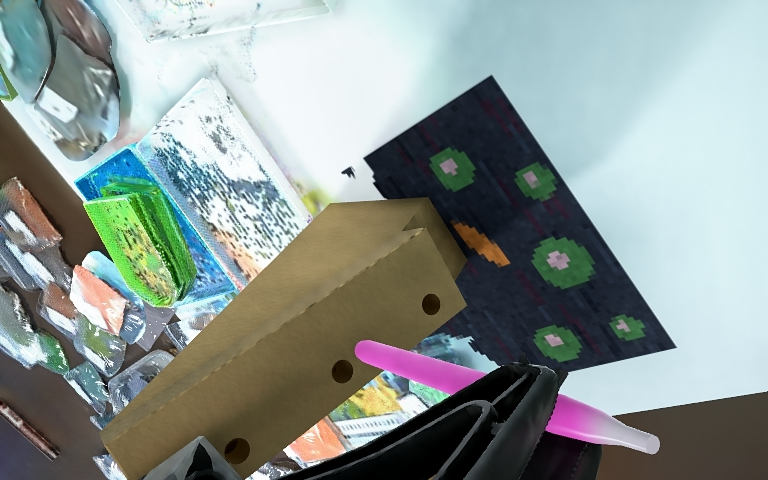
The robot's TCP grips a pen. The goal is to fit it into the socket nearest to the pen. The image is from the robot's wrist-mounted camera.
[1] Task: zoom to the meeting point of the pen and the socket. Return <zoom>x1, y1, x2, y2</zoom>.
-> <zoom>240, 250, 420, 430</zoom>
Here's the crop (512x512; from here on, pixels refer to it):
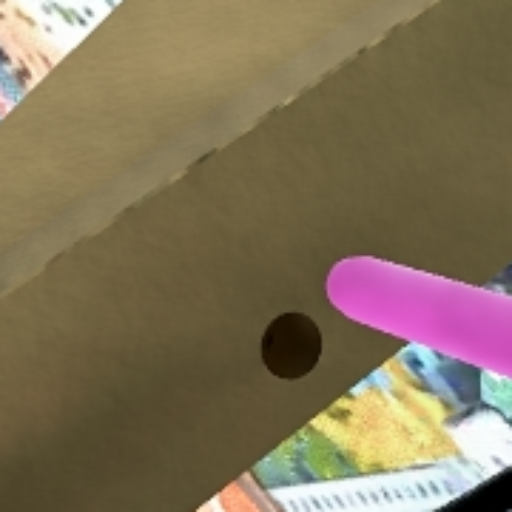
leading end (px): (350, 284)
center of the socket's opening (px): (291, 345)
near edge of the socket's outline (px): (261, 339)
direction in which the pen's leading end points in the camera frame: [-0.39, 0.04, 0.92]
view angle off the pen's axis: 22°
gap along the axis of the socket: 31.1 mm
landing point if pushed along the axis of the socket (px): (244, 266)
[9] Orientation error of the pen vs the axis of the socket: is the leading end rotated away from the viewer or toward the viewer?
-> away
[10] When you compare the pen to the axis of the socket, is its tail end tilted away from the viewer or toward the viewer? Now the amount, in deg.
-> toward, 4°
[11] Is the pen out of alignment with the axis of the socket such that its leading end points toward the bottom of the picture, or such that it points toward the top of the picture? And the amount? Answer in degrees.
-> up, 3°
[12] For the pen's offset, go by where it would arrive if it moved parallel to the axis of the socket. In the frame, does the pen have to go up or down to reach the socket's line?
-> It has to go down in the frame.
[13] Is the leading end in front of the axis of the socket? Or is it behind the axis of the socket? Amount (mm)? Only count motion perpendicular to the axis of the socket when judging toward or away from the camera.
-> in front, 8.9 mm
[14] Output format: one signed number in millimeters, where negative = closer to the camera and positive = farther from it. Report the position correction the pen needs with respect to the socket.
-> 8.9
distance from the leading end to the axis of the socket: 12.4 mm
